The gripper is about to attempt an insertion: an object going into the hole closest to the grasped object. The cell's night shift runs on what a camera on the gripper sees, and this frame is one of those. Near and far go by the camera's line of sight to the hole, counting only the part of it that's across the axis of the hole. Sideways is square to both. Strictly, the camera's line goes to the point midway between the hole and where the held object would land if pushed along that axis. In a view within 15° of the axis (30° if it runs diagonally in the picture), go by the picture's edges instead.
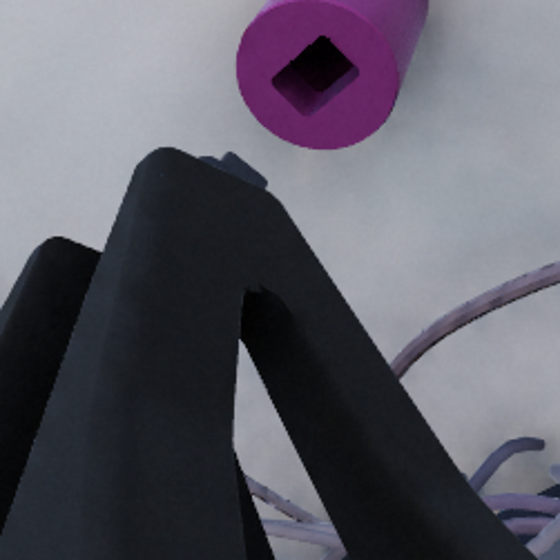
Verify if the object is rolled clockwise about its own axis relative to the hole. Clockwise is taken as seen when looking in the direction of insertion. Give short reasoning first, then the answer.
Across its leading end, its midline runs from (205, 174) to (247, 208)
Matched to the hole, that would run from (207, 172) to (245, 209)
So it's rolled about 7° counterclockwise
So: no
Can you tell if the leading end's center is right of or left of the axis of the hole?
left
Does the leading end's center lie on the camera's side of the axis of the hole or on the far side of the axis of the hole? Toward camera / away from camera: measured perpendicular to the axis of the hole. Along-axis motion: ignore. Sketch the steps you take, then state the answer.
Leading end at (226, 191), hole at (314, 77)
Gap along the axis ≈ 24.0 mm
Pushed straight in, it lands at (286, 91)
Its miss has a component of 26.2 px away from the camera
Scale that way ≈ 7.23 px/mm
Offset = 26.2 / 7.23 = 3.6 mm
So: far side
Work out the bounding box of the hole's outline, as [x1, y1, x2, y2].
[267, 33, 362, 119]
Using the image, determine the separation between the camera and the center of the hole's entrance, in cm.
13.4 cm
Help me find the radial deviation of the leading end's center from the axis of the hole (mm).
4.2 mm
